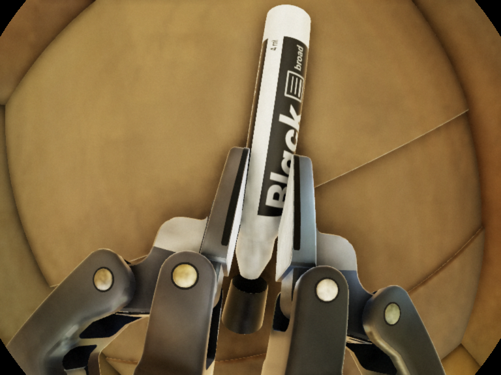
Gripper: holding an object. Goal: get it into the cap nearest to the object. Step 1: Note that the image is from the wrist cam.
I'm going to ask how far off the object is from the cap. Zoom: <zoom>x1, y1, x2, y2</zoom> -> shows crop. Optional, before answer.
<zoom>160, 140, 340, 320</zoom>
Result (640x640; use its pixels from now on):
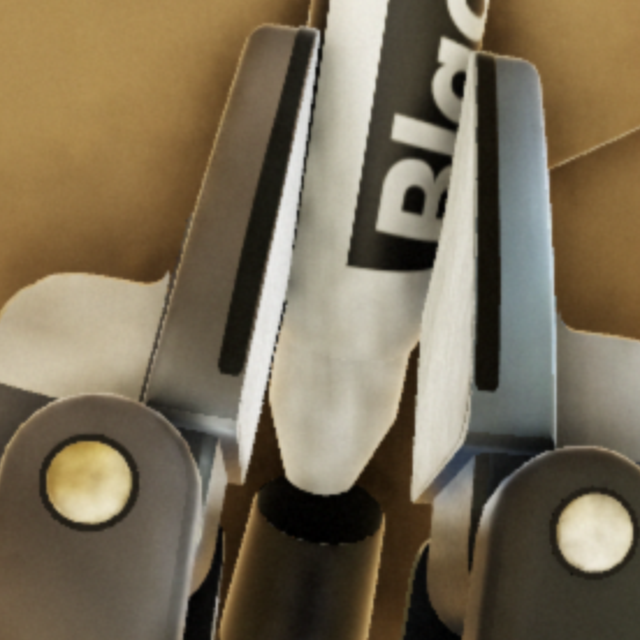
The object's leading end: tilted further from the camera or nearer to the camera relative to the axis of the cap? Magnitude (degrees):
1° further
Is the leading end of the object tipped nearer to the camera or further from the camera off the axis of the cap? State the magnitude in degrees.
1° further
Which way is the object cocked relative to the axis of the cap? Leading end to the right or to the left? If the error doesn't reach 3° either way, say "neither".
neither
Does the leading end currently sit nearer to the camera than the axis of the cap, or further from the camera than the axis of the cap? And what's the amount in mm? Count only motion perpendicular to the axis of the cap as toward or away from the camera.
2.6 mm further
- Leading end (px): (319, 475)
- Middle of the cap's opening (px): (319, 508)
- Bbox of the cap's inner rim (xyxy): [256, 475, 382, 546]
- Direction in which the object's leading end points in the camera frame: [-0.15, 0.98, 0.15]
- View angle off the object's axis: 57°
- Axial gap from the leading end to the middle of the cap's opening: 2.9 mm
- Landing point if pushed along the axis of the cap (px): (315, 495)
